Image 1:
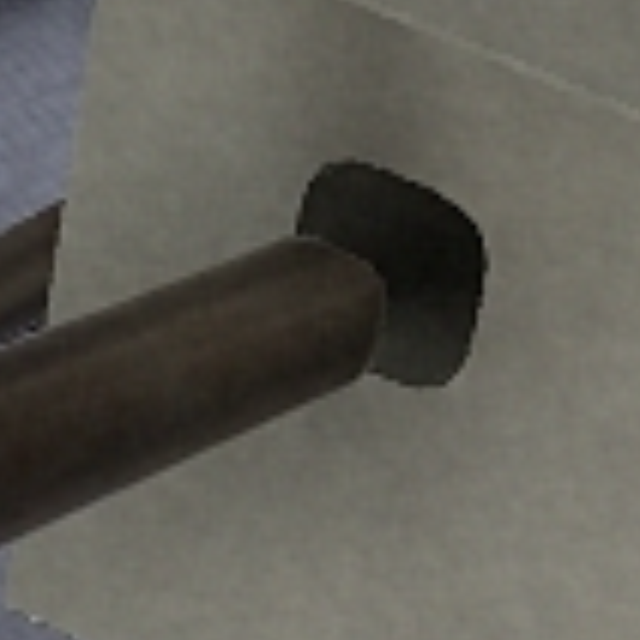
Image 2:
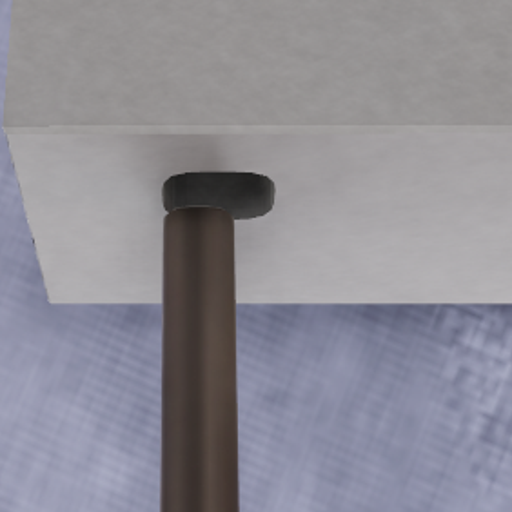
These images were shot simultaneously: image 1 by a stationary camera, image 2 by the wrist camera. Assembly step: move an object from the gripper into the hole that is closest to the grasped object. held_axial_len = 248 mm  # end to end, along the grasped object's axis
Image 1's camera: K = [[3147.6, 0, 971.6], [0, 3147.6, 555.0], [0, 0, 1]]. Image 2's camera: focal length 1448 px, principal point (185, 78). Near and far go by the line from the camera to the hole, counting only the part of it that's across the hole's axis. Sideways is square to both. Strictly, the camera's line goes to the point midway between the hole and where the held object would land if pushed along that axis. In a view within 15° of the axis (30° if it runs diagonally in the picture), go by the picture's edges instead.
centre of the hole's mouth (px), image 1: (385, 275)
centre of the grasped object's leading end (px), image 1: (330, 305)
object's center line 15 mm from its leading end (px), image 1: (145, 384)
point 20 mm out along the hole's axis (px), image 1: (131, 407)
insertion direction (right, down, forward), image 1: [0.35, -0.35, 0.87]
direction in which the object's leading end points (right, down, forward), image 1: [0.33, -0.29, 0.90]
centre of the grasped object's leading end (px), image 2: (198, 219)
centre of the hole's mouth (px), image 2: (218, 196)
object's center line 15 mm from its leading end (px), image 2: (199, 380)
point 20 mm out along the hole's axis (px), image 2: (220, 420)
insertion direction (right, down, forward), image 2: [0.00, -0.87, 0.50]
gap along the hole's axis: 1.3 mm
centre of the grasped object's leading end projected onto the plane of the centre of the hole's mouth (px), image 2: (198, 205)
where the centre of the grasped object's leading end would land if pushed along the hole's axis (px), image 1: (345, 297)
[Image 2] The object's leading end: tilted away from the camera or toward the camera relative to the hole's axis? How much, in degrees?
away, 4°
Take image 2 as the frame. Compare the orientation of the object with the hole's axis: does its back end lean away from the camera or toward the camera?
toward
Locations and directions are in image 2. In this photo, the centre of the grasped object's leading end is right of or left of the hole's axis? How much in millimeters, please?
left, 1.8 mm
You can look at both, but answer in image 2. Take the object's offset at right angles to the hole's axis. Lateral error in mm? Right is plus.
-1.8 mm
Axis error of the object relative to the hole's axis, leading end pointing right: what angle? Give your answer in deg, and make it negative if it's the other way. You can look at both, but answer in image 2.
0
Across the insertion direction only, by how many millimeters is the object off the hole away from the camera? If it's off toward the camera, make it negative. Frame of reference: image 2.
+1.9 mm
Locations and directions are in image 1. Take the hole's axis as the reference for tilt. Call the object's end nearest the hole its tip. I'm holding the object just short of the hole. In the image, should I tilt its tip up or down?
Up
